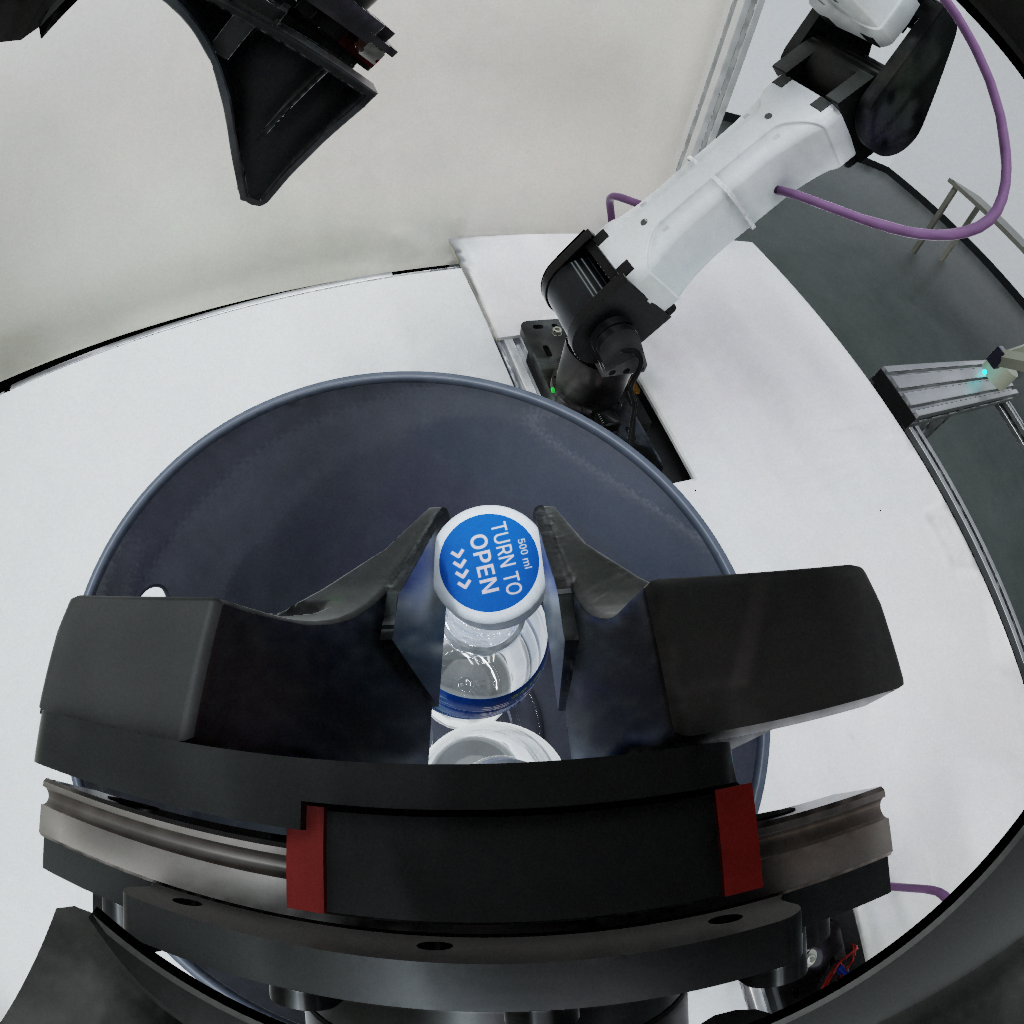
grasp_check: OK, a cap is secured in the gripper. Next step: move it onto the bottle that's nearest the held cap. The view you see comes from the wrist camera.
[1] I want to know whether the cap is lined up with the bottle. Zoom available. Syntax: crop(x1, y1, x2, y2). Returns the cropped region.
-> crop(380, 450, 580, 650)
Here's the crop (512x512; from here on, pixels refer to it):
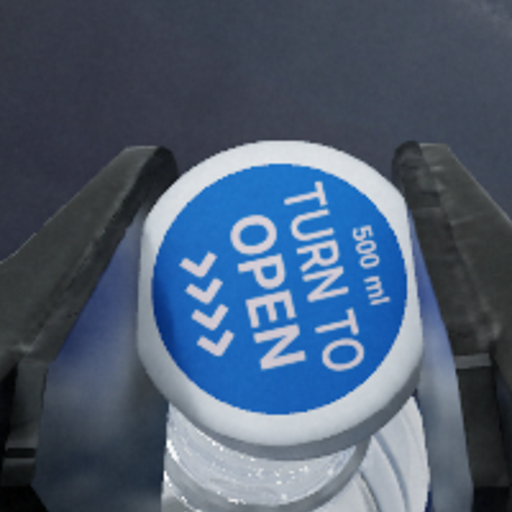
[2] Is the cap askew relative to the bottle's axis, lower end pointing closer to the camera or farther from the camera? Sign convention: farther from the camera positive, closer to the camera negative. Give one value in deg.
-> +13
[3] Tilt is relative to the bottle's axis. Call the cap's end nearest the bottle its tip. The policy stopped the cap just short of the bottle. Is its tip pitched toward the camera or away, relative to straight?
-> Its tip is pitched away from the camera.
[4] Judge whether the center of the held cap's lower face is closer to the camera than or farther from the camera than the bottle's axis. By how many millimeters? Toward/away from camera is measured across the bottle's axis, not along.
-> closer, 2.1 mm
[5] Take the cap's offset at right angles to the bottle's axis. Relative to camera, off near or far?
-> Near
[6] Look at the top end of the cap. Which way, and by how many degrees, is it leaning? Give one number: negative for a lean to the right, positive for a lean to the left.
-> +6°
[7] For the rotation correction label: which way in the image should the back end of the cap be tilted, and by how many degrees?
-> Right, 6°
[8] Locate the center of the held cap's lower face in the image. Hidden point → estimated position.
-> [289, 316]
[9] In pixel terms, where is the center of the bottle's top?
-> [268, 368]
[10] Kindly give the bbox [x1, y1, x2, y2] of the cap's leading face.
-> [146, 177, 434, 461]
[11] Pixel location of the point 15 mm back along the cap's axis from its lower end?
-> [279, 289]
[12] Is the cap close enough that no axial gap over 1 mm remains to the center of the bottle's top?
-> no
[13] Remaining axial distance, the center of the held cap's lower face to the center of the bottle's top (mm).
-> 24.3 mm
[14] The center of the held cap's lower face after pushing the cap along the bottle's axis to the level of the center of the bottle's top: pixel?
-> [273, 386]
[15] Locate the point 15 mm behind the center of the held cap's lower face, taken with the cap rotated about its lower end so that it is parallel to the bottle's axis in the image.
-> [302, 261]
